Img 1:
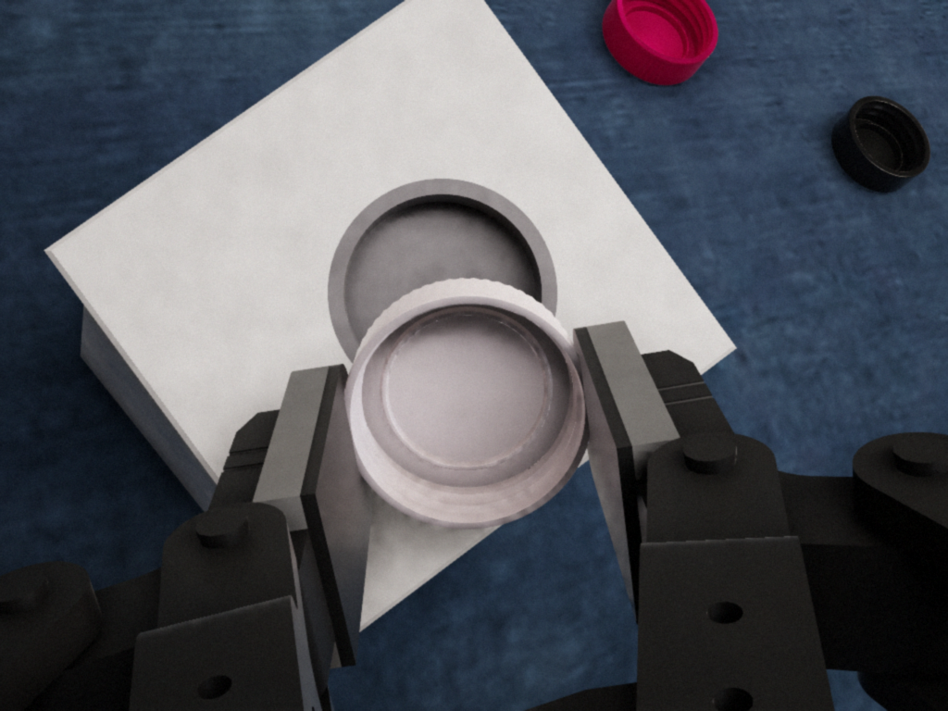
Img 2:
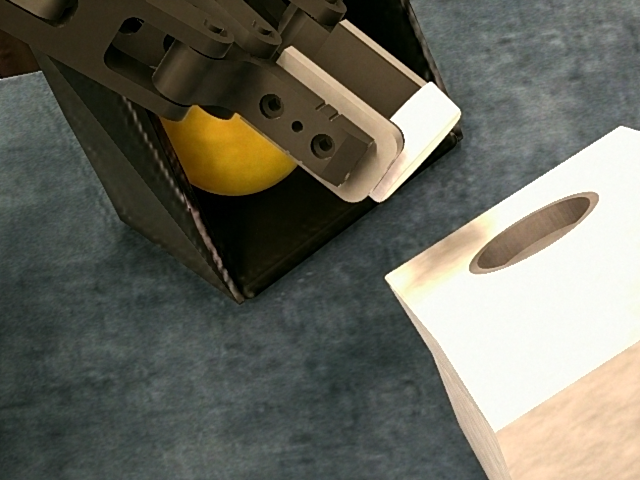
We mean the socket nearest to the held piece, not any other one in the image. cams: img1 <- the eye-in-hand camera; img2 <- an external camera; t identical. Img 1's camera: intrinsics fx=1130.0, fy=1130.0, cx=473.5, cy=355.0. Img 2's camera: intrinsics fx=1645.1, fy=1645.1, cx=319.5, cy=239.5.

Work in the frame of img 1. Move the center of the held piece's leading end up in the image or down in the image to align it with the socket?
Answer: up
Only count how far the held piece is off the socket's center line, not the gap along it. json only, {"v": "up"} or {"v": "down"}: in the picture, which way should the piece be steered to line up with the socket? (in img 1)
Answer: {"v": "up"}
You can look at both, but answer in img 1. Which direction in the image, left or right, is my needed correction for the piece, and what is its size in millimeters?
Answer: Left, 1 mm
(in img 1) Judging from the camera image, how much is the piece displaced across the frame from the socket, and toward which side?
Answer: 1 mm toward the right
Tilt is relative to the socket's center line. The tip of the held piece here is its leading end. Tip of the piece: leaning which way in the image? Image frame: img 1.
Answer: Right
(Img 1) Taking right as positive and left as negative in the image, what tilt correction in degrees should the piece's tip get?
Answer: -3°
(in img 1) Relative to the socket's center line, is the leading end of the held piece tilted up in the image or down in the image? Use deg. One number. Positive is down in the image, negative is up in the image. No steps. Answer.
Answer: -21
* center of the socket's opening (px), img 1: x=443, y=292
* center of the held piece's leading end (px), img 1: x=466, y=386
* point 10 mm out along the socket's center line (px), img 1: x=447, y=286
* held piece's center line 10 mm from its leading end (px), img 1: x=467, y=412
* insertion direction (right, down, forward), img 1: [-0.08, 0.04, 1.00]
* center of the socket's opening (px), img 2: x=533, y=232
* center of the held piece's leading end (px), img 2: x=421, y=158
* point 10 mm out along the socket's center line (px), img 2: x=513, y=199
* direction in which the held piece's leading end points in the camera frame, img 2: [0.73, 0.68, -0.06]
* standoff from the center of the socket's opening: 30 mm
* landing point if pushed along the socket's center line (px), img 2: x=480, y=256
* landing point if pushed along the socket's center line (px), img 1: x=452, y=389
